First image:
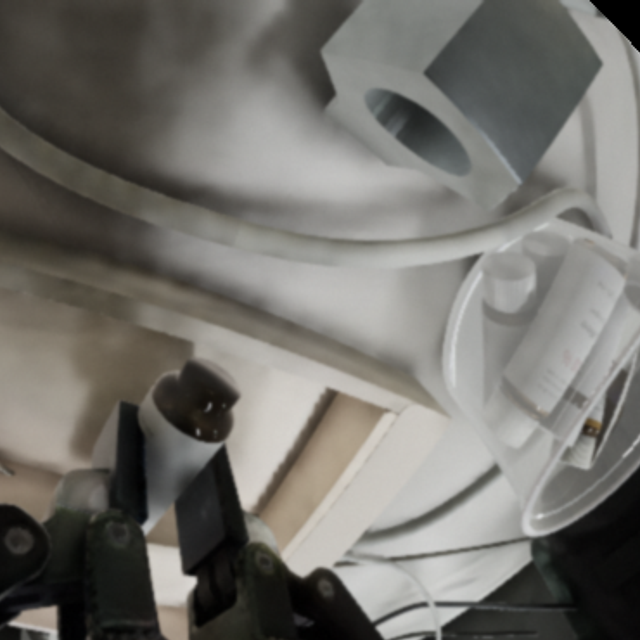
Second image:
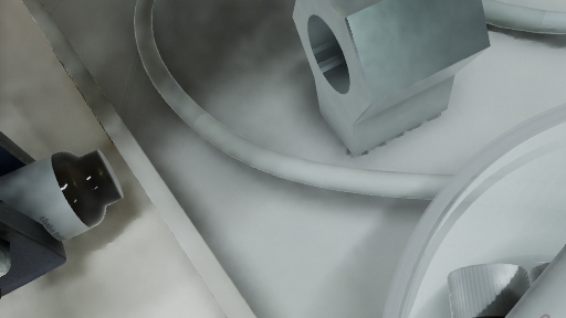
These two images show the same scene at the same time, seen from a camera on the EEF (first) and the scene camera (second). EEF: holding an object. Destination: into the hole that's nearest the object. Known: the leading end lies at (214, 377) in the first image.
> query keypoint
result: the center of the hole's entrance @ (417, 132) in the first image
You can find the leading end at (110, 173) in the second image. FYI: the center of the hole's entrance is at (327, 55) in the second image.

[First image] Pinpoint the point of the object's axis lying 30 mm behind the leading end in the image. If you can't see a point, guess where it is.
(159, 455)
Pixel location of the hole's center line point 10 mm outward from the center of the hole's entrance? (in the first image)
(390, 166)
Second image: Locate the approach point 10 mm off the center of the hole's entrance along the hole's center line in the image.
(298, 69)
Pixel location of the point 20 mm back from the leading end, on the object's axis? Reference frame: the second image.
(43, 204)
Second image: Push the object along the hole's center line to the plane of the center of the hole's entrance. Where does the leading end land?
(329, 70)
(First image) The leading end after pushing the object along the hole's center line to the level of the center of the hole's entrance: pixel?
(403, 133)
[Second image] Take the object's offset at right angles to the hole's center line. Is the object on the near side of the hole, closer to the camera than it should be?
No
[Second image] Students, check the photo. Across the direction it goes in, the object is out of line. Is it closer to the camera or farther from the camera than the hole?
Farther
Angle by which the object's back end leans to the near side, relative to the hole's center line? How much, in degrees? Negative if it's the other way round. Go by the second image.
1
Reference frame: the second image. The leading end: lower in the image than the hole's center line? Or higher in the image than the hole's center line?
Lower
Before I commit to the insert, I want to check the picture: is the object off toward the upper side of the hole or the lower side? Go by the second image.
It's off toward the lower side in the picture.
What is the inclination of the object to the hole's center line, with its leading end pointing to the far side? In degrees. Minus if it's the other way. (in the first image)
1
